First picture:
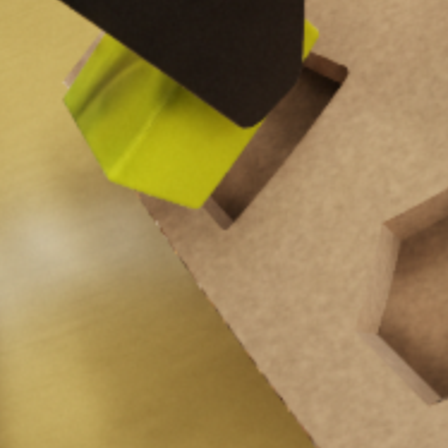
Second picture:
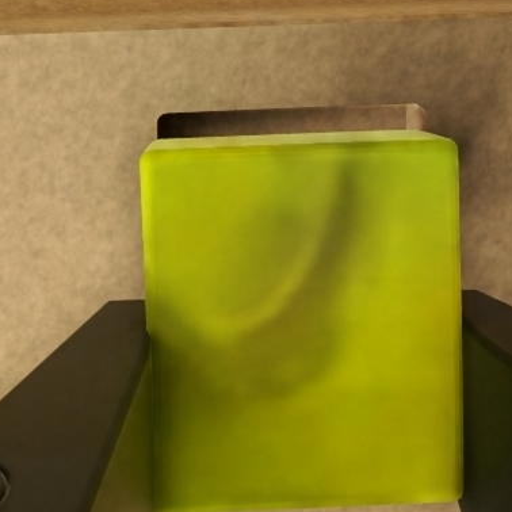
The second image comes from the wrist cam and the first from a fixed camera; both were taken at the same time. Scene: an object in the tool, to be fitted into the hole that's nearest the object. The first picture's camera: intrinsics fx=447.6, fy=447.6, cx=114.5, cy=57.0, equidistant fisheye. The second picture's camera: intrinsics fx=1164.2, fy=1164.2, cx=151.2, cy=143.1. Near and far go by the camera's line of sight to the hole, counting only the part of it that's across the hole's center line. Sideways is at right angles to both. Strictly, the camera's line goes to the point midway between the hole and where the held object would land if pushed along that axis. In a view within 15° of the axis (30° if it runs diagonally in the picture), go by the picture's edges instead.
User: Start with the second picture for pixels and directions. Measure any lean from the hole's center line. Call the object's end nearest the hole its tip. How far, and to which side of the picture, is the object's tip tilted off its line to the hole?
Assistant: 2° to the left
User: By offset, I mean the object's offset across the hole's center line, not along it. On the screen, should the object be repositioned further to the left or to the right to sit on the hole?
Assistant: It should be repositioned further to the right.
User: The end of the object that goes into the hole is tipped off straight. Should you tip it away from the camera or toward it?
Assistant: toward
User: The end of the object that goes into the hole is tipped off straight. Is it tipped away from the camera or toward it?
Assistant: away
